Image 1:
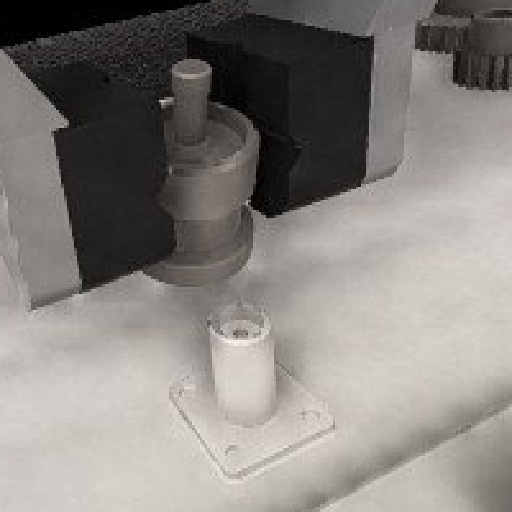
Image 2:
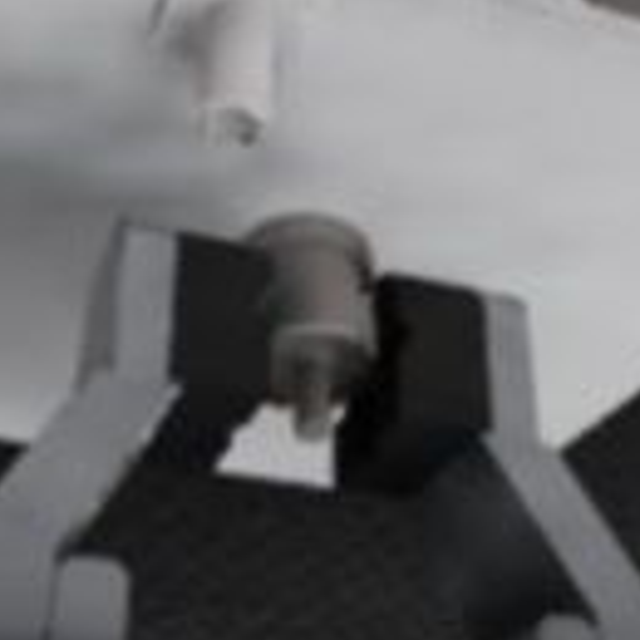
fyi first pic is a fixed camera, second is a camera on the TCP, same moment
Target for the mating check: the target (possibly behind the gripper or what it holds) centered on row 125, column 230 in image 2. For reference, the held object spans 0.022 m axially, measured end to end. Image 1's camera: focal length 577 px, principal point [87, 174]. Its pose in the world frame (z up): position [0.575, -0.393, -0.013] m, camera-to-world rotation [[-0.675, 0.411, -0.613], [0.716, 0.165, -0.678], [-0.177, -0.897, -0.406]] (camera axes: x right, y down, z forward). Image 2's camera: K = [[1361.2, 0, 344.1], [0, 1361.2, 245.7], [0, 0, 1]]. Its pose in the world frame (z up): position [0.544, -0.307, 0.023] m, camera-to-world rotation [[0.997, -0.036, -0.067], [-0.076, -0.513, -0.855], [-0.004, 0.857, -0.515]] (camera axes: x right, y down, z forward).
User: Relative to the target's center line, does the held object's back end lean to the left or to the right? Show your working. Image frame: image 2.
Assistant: Leading end at [301, 259]
20 mm back along its center line: [312, 414]
If it were straight, that would be at [297, 438]
The difference has a component of 12.9 px to the right
At about 10.48 px/mm, that's 12.9 / 10.48 = 1.2 mm
Its back end leans asin(1.2 / 20) = 3° that way, so its leading end points to the left
Answer: Right
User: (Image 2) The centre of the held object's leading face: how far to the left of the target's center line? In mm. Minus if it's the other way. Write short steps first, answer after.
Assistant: Leading end at [301, 259], target at [230, 125]
Gap along the axis ≈ 17.1 mm
Pushed straight on, it lands at [304, 126]
Its miss has a component of 73.8 px to the right
Scale that way ≈ 9.05 px/mm
Offset = 73.8 / 9.05 = 8.2 mm
Answer: -8.2
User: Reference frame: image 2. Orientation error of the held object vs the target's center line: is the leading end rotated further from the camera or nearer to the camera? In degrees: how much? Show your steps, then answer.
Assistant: If it were straight, the held object would be seen about 60° from end-on
It's seen about 47° from end-on
Its back end leans 60 - 47 = 13° nearer to the camera, so its leading end points further from the camera
Answer: 13° further
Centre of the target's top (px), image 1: [239, 321]
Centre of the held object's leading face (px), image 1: [186, 241]
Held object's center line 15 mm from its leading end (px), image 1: [189, 132]
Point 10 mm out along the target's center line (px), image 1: [233, 259]
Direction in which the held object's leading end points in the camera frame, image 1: [0.08, 0.80, 0.60]
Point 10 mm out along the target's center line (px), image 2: [226, 201]
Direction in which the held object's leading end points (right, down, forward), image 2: [-0.07, -0.72, 0.69]
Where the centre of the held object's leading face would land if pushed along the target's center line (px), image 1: [200, 355]
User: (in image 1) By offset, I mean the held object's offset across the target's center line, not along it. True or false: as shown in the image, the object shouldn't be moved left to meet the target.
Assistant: True
